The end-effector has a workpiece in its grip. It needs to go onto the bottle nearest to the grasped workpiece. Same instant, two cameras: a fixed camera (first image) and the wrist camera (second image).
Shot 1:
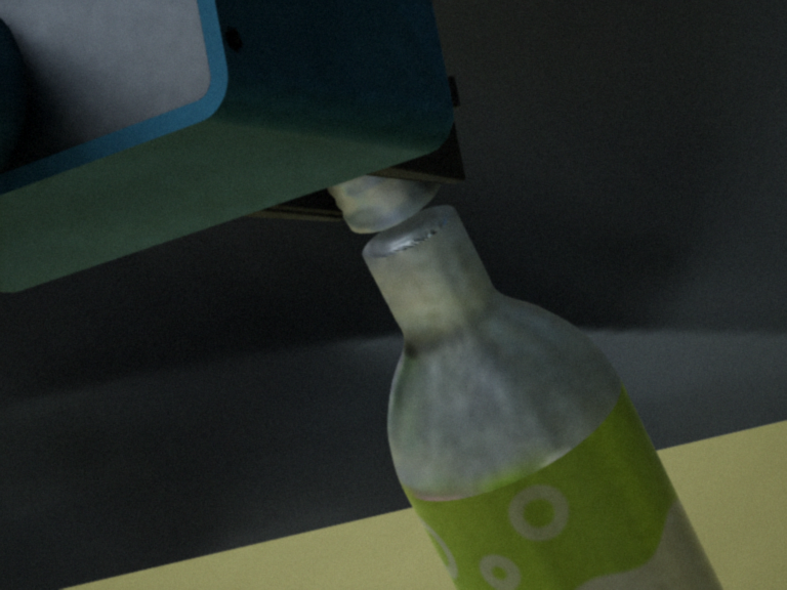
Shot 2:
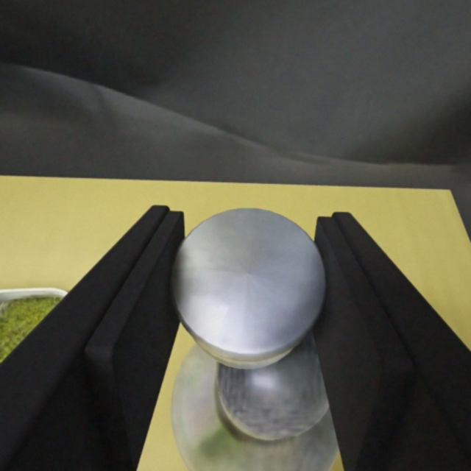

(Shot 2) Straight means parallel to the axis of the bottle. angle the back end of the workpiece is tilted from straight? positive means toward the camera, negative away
+7°
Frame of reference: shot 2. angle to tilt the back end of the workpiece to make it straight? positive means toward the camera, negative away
-7°
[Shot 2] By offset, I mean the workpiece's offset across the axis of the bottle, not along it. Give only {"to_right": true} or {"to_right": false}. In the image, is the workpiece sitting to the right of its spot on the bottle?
{"to_right": false}
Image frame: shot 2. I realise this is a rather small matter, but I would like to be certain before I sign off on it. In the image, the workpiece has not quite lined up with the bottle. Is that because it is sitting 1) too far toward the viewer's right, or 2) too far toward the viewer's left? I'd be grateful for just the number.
2
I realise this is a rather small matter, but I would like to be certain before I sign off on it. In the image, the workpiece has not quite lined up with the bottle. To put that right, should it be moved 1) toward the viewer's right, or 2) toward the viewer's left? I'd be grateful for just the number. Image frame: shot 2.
1
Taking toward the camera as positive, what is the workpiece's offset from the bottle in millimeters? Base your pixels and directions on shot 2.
-11 mm
